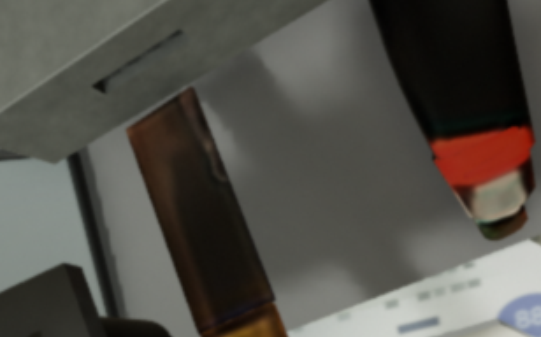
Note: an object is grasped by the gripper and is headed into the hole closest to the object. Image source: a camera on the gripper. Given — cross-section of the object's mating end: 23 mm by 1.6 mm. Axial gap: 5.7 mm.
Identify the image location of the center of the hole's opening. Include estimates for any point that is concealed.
(141,63)

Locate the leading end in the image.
(158,108)

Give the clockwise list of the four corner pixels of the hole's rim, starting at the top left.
(90,86), (180,28), (192,39), (105,94)

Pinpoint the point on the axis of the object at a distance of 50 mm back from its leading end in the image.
(219,273)

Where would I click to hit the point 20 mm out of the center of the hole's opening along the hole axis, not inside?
(169,136)

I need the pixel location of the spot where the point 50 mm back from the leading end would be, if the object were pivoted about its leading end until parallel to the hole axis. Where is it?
(223,277)

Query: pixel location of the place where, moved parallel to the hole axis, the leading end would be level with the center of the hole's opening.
(151,89)

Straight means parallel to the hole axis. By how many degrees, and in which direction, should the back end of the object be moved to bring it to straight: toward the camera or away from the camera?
7°, away from the camera

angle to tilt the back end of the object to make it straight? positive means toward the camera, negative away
-7°

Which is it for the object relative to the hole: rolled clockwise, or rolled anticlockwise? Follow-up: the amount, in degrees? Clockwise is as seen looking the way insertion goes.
Anticlockwise, 1°

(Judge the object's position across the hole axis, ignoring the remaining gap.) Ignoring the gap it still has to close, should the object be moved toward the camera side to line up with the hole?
Yes

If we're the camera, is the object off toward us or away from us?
away from us

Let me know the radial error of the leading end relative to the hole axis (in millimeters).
13.1 mm
